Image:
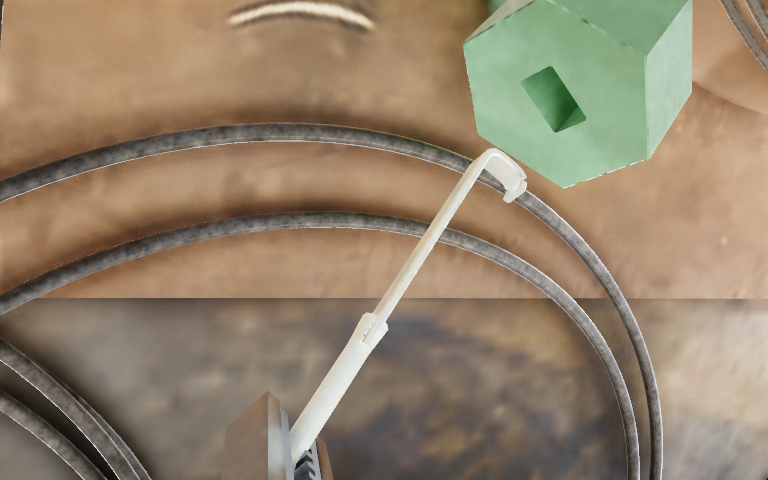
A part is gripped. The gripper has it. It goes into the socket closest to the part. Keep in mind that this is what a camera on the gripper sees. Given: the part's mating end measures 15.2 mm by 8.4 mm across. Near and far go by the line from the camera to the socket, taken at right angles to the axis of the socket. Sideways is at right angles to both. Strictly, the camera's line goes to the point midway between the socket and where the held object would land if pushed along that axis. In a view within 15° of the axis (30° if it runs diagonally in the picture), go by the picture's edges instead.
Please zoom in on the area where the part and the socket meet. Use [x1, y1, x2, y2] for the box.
[340, 40, 660, 360]
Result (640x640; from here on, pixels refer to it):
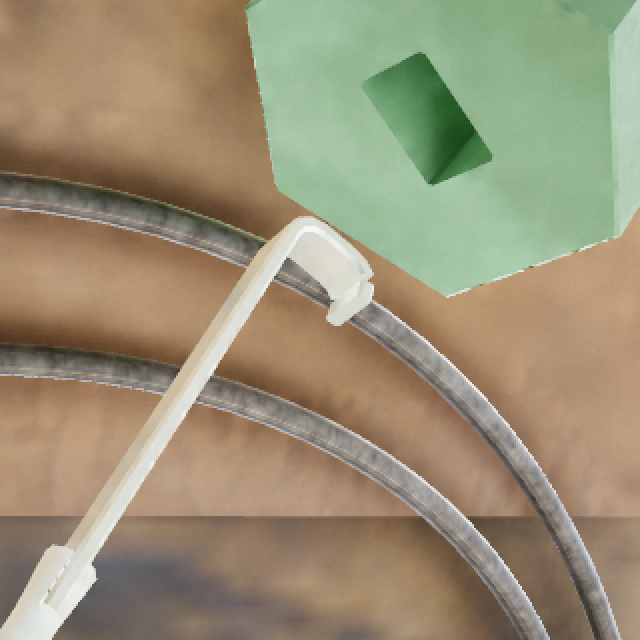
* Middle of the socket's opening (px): (426, 120)
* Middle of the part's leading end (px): (329, 250)
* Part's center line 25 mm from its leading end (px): (252, 375)
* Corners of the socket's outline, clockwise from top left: (358, 83), (422, 50), (495, 159), (429, 187)
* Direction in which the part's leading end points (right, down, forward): [0.48, -0.69, 0.55]
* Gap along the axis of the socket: 32 mm
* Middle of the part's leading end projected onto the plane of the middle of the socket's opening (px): (425, 133)
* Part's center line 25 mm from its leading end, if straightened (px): (241, 358)
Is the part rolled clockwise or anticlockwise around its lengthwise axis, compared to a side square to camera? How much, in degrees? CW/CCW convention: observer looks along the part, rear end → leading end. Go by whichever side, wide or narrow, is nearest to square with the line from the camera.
Clockwise, 13 deg
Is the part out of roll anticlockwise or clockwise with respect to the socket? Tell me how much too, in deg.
Anticlockwise, 13 deg
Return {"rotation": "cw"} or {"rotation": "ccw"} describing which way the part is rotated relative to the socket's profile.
{"rotation": "ccw"}
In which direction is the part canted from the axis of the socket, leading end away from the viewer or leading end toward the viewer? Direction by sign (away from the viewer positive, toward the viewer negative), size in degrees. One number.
-3
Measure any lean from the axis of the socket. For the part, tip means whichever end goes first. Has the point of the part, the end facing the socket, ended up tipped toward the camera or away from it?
Toward the camera
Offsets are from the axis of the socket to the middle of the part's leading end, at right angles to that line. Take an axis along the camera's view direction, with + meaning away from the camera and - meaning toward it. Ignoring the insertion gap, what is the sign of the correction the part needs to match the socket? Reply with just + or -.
-
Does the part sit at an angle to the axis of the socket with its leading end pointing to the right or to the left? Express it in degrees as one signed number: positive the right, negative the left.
-6
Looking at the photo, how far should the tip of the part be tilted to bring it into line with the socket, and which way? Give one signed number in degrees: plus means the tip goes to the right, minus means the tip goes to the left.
6°
